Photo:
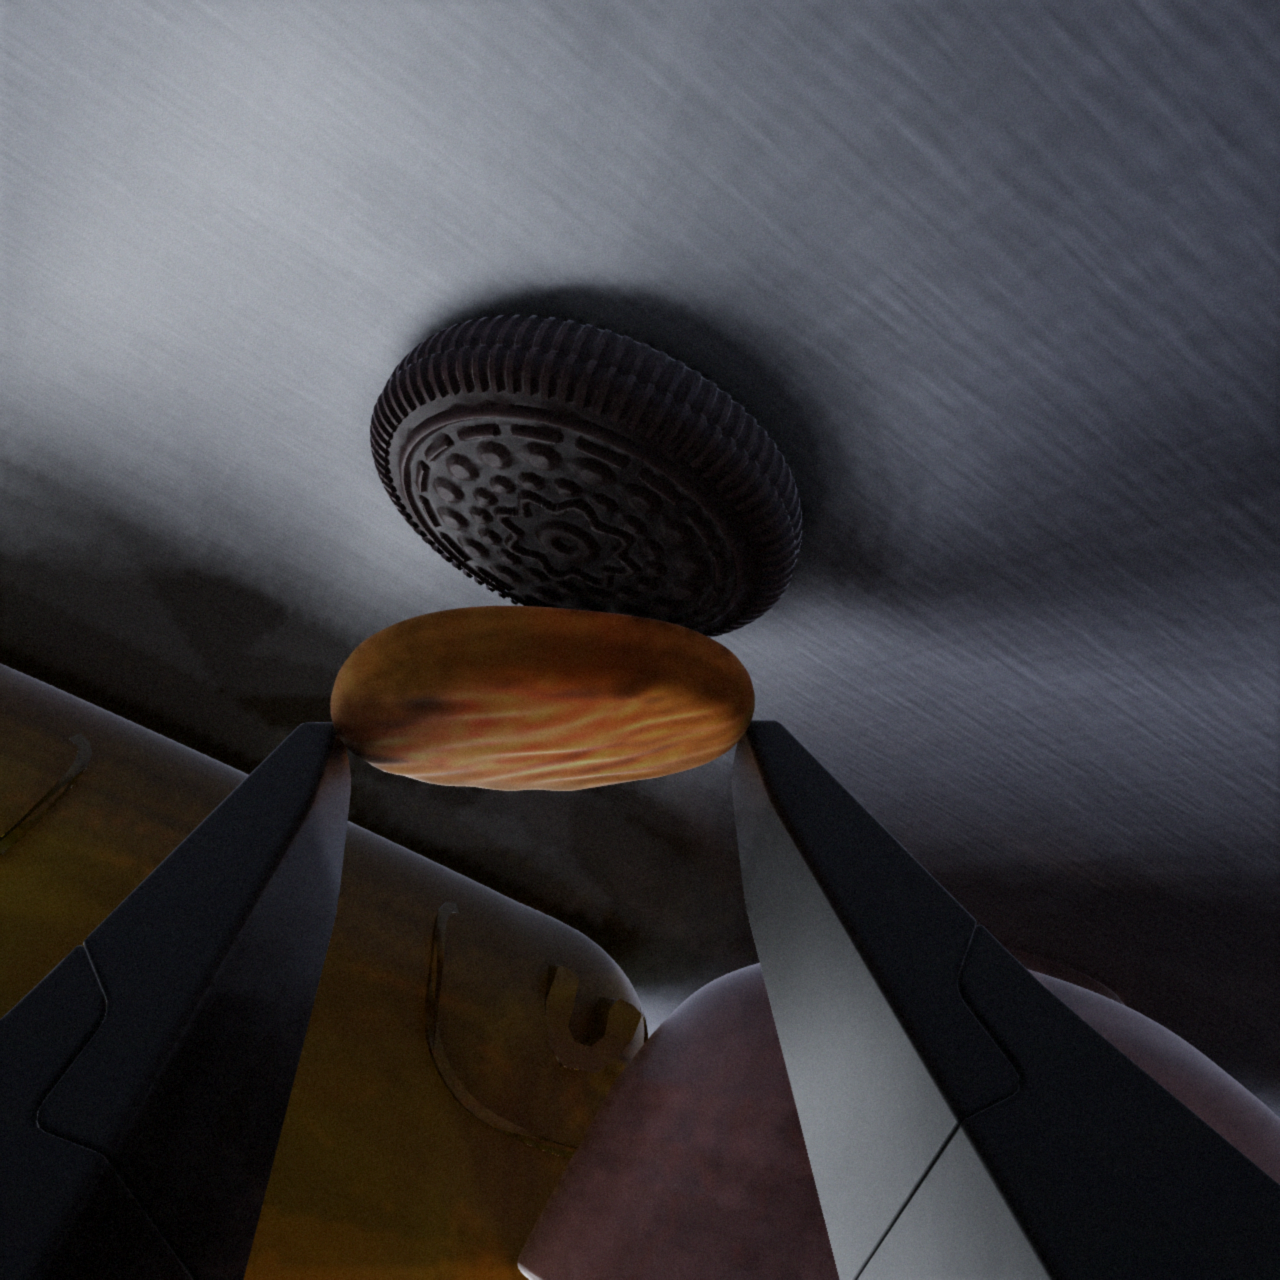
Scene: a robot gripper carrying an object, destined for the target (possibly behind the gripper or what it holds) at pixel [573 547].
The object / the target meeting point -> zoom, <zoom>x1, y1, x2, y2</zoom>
<zoom>160, 380, 740, 960</zoom>
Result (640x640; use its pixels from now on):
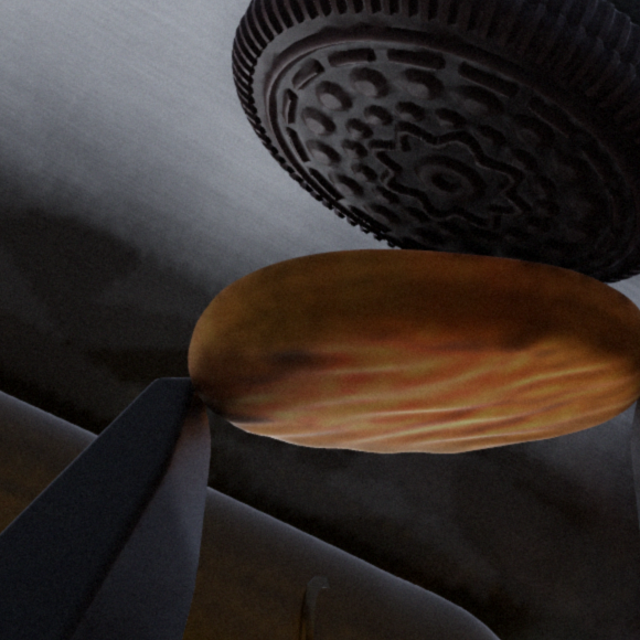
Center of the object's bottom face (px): [422, 332]
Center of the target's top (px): [456, 184]
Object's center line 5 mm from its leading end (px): [422, 382]
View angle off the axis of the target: 59.8°
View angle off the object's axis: 70.0°
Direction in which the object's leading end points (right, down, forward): [-0.04, -0.93, 0.38]
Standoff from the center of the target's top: 9 mm
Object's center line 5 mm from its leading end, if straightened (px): [403, 378]
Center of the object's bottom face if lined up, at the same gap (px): [421, 270]
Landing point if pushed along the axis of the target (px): [453, 252]
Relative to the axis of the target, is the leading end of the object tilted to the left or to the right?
Left
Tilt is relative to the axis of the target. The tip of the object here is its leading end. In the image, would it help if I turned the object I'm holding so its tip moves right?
Yes
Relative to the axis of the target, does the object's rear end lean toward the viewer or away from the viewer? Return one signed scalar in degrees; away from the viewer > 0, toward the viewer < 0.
1.5
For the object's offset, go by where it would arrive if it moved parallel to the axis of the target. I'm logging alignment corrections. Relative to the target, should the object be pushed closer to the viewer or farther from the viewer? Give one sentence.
It should be pushed closer to the viewer.
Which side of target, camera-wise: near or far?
Far.
